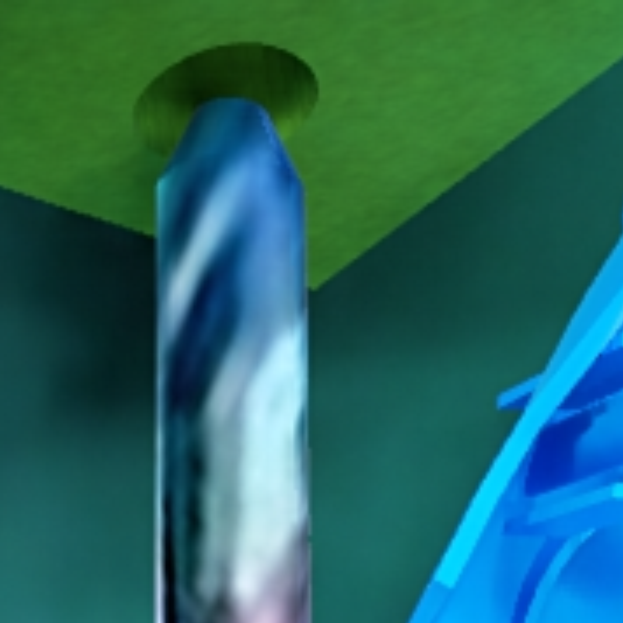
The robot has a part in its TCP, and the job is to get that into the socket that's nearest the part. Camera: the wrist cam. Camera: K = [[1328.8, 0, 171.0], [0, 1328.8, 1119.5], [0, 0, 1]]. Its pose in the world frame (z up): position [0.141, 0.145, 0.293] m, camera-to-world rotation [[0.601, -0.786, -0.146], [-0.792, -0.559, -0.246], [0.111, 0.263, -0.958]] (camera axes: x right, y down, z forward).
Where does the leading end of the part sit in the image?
(230, 116)
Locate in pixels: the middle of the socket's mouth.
(225, 108)
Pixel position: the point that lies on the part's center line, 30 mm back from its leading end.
(233, 502)
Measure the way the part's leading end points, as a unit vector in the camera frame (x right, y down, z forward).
[-0.01, -1.00, -0.08]
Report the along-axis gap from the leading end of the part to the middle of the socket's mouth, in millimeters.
1.9 mm
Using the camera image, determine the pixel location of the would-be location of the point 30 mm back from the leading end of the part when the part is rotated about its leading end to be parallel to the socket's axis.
(288, 494)
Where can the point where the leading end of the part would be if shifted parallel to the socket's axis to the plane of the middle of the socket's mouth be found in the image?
(226, 91)
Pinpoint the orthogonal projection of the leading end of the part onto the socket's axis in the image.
(229, 132)
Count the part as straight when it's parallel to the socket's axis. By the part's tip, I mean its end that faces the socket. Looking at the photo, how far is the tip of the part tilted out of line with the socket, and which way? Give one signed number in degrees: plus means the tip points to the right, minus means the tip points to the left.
9°
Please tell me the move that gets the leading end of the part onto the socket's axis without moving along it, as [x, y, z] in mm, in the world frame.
[-0.2, -0.4, -1.9]
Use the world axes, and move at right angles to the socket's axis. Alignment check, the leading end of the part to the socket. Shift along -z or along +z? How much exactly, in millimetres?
-z, 1.9 mm
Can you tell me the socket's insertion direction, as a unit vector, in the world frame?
[0.69, 0.69, -0.22]
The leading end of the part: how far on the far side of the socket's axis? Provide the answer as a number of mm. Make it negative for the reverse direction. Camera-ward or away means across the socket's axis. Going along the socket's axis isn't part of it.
-1.9
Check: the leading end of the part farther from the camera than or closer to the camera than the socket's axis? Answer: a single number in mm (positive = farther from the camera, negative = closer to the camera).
-1.9
